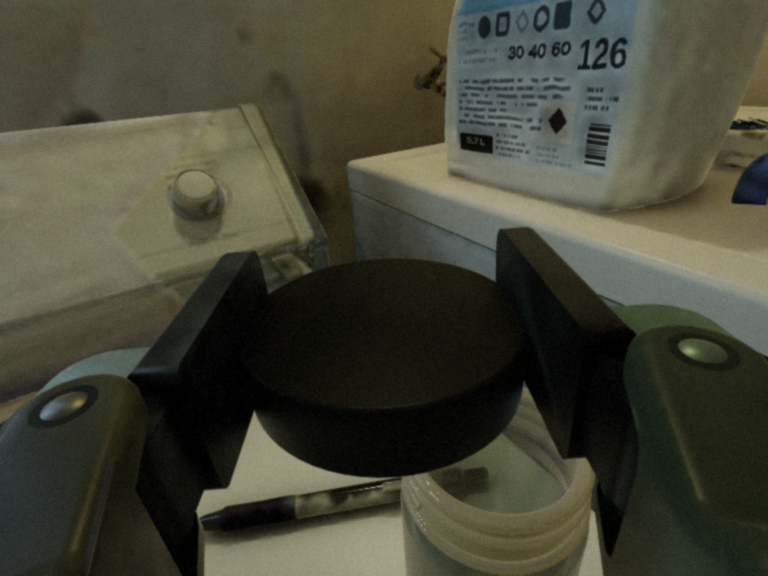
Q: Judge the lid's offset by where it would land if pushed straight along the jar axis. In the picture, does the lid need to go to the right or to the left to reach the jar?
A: It needs to go to the right.

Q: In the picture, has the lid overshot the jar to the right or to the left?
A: It has overshot to the left.

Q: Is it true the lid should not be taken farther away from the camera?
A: No

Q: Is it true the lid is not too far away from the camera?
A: Yes

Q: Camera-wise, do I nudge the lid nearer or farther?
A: farther
